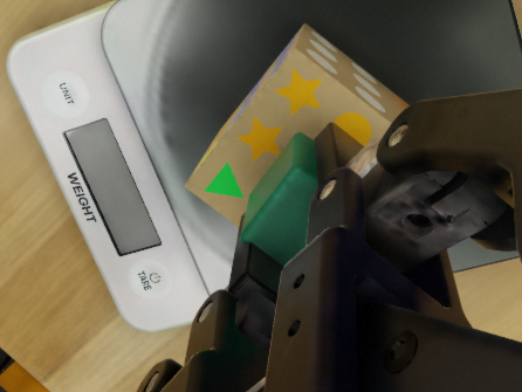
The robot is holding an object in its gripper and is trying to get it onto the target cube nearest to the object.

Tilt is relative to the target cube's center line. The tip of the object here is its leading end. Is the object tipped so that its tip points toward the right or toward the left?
Its tip points toward the left.
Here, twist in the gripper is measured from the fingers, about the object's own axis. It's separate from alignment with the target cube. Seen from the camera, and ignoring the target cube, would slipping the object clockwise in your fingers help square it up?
Yes
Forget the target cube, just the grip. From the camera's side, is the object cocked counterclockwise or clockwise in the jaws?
counterclockwise
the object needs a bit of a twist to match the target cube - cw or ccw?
cw
